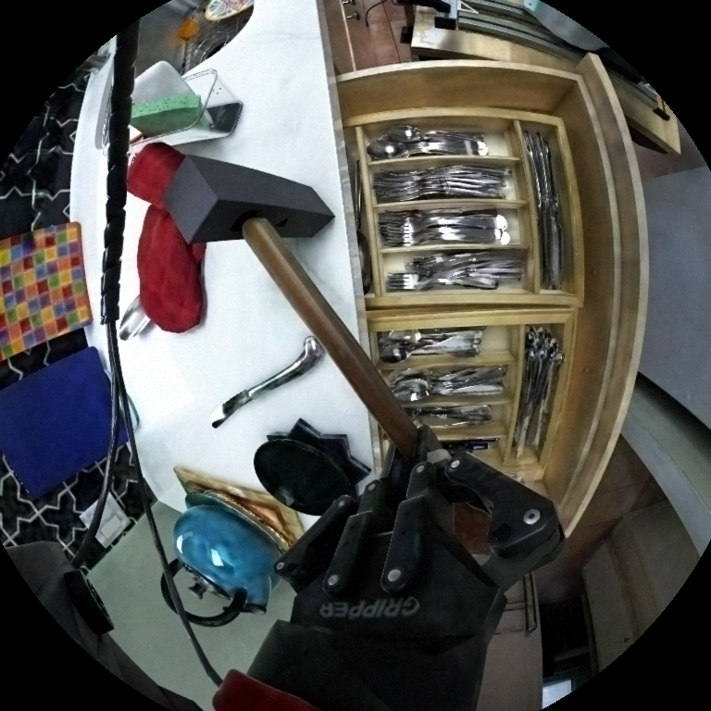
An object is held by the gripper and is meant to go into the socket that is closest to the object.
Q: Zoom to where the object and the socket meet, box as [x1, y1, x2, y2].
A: [180, 170, 290, 280]
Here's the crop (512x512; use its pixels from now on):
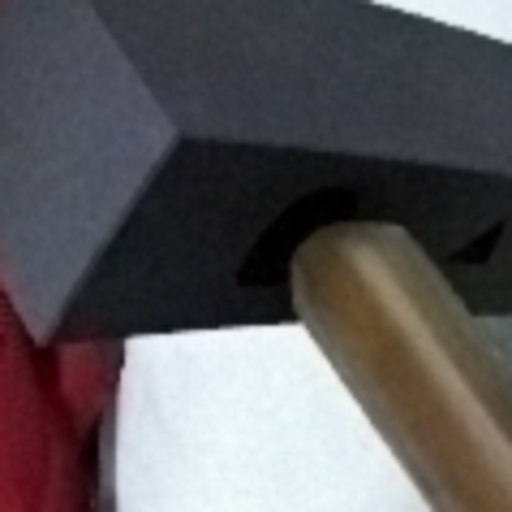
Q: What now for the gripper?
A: Shift the object 2.9 mm to the left and 2.6 mm nearer to the camera. Then push it straight in.
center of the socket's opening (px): x=297, y=238
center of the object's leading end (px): x=332, y=247
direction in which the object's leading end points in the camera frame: [-0.58, -0.80, -0.16]
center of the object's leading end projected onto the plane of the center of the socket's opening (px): x=322, y=232
